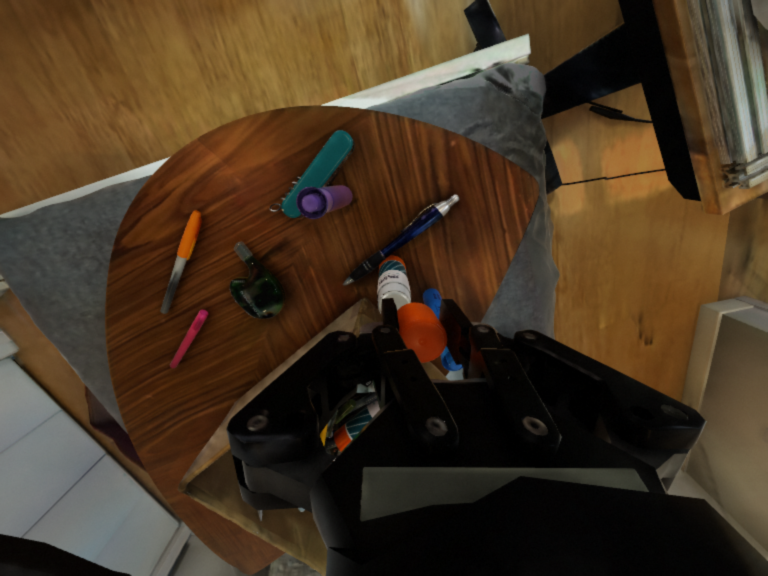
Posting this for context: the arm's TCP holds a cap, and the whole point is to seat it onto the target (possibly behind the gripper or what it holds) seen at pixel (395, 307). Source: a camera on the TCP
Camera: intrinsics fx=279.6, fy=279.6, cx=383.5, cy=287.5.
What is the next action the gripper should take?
Tilt the cap's tail end 4.6° left and 4.1° away from the camera, pivoting on its leading end. Shift the cap 11.7 mm left and 1.5 mm away from the camera. Then slide it straight on.
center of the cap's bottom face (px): (414, 322)
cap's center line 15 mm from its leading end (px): (418, 333)
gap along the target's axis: 29.2 mm
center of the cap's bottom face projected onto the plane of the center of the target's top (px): (411, 303)
